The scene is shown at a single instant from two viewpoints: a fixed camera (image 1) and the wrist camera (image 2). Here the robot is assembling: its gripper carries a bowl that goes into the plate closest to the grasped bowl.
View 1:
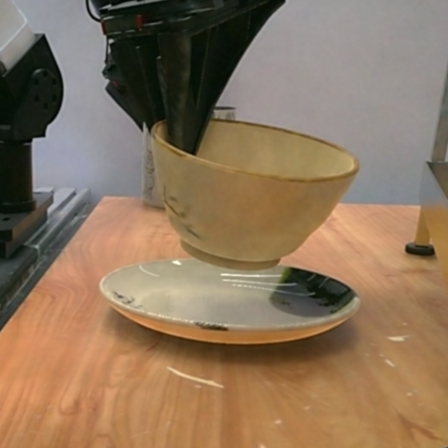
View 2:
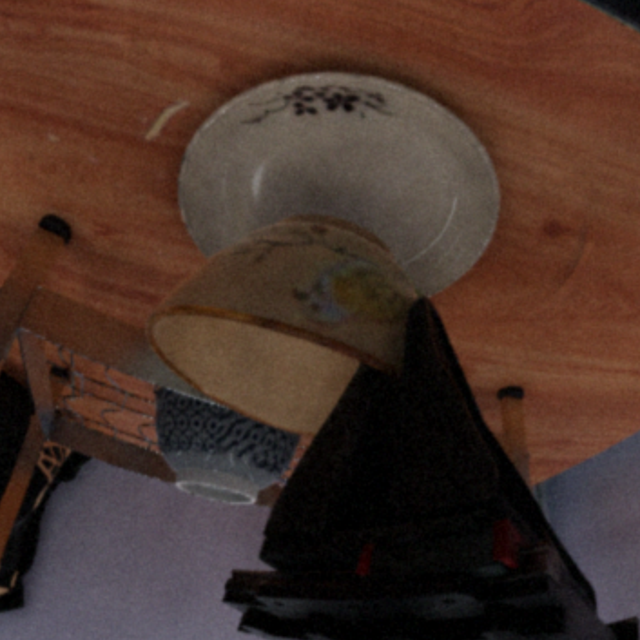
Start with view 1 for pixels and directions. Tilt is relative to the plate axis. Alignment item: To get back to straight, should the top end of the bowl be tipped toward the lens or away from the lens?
The top end should be tipped 8° away from the lens.
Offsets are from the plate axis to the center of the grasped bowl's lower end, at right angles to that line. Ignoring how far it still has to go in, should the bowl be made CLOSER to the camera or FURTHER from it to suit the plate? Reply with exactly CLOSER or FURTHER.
FURTHER
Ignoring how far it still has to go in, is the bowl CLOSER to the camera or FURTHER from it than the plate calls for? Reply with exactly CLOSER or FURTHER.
CLOSER
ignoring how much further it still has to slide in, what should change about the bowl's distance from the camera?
make it farther
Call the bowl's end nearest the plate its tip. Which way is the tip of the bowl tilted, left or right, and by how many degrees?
Left, 7 degrees
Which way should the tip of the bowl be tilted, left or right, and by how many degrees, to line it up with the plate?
Right, 7 degrees
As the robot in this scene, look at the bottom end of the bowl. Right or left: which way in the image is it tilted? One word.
left
